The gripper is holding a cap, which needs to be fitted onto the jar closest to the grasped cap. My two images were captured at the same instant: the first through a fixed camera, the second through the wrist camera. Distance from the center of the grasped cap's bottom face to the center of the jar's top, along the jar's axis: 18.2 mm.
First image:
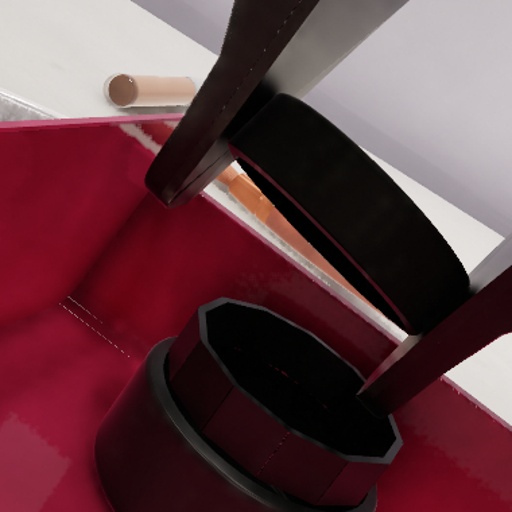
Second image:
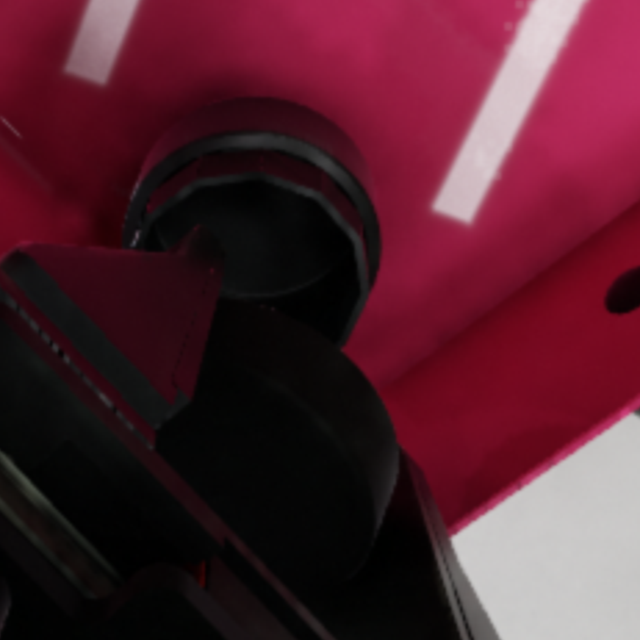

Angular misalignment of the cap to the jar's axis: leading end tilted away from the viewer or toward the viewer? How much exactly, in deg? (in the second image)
Toward, 10°
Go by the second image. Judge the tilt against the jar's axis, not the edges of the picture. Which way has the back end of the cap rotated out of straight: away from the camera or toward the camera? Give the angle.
Away from the camera, 10°
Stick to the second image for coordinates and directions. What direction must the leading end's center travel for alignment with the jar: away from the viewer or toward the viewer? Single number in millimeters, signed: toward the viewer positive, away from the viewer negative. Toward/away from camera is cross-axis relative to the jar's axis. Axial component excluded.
+13.1
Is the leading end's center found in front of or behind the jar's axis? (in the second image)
Behind
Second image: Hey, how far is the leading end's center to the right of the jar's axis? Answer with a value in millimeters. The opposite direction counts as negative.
+3.4
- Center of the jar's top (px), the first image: (302, 376)
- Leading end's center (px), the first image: (319, 243)
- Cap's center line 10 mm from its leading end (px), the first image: (360, 203)
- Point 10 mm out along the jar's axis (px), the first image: (335, 330)
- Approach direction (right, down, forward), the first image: [-0.57, 0.80, 0.20]
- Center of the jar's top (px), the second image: (247, 282)
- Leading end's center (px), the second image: (254, 419)
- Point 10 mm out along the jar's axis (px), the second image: (243, 315)
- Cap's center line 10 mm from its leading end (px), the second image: (228, 467)
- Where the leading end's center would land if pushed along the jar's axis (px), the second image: (260, 349)
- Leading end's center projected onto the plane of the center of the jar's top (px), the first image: (261, 324)
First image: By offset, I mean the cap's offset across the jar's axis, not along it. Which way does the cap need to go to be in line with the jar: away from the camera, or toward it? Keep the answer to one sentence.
It needs to go toward the camera.
